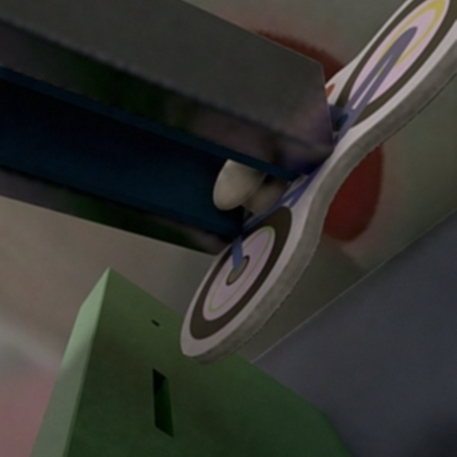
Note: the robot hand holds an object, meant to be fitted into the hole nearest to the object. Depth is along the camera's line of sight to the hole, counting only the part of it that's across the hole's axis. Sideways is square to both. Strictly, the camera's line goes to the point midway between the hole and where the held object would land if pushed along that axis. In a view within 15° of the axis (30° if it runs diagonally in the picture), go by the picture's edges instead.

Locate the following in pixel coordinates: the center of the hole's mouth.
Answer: (162, 399)

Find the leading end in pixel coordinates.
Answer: (188, 355)

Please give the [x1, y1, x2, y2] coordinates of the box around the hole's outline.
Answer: [152, 367, 174, 439]

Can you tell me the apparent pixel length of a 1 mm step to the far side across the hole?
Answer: 1.5

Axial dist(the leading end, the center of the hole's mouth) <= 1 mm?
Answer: No

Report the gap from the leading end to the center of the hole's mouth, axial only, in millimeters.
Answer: 10.3 mm

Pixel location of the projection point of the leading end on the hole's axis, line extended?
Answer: (196, 357)

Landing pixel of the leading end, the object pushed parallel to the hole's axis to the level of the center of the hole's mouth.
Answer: (153, 398)

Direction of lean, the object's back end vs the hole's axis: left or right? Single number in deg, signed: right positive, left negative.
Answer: -1

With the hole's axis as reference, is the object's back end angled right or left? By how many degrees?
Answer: Left, 1°

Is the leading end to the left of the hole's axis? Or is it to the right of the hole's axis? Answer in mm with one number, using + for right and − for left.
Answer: -1.4

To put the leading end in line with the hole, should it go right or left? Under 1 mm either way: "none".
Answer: Right

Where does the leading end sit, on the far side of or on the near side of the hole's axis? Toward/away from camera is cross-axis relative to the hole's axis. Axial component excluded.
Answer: Near side

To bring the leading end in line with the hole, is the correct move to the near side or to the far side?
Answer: Far side

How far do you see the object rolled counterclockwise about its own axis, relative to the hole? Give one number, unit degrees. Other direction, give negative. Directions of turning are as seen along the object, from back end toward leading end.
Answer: 6

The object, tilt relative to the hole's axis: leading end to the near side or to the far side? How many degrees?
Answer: Near side, 1°
